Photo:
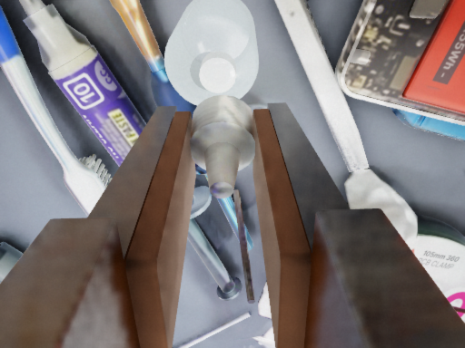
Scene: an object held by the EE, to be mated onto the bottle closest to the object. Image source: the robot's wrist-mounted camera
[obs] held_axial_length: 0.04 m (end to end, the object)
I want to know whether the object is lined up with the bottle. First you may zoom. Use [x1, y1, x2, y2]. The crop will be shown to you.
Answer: [120, 0, 370, 250]
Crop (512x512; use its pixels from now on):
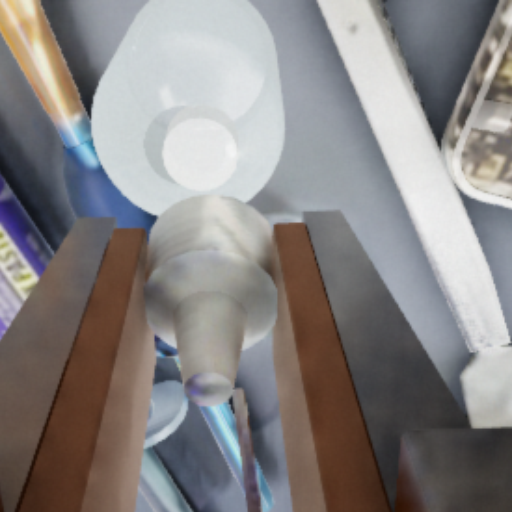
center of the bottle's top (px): [200, 155]
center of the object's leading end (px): [212, 249]
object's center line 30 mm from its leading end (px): [205, 487]
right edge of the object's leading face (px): [276, 253]
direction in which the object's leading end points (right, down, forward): [0.00, -0.69, 0.72]
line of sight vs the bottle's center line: 19.4°
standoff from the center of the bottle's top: 26.9 mm
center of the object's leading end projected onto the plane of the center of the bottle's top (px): [216, 158]
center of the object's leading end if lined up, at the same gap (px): [191, 245]
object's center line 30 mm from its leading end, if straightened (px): [202, 433]
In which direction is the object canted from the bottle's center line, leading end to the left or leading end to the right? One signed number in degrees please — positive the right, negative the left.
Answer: -1.1
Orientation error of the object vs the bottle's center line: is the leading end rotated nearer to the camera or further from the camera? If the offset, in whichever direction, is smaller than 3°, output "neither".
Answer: nearer
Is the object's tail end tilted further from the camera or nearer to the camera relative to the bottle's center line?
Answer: further
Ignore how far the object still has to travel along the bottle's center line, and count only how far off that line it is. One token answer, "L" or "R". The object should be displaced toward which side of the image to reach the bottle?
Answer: L
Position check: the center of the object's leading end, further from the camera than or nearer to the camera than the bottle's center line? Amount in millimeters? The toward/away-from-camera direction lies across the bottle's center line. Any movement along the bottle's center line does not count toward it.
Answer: further, 0.2 mm
